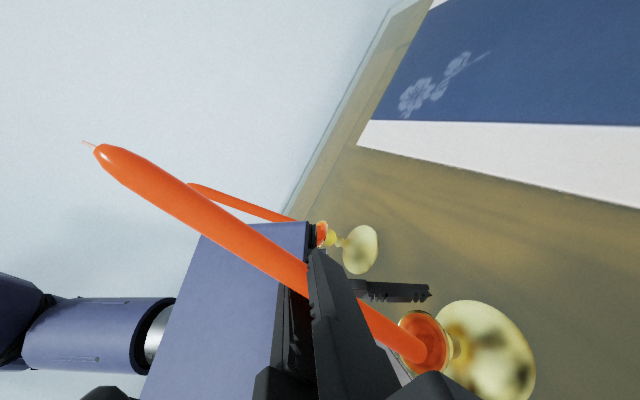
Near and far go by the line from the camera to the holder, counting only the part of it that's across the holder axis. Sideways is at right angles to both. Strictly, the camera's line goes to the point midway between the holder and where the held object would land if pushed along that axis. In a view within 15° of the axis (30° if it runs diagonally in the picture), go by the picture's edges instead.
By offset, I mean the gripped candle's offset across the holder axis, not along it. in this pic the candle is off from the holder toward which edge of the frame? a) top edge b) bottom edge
b
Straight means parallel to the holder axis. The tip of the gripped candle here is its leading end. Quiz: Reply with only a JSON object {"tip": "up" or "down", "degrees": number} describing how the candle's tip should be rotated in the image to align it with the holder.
{"tip": "up", "degrees": 15}
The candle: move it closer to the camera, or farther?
Farther
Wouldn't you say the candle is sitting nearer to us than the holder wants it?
Yes
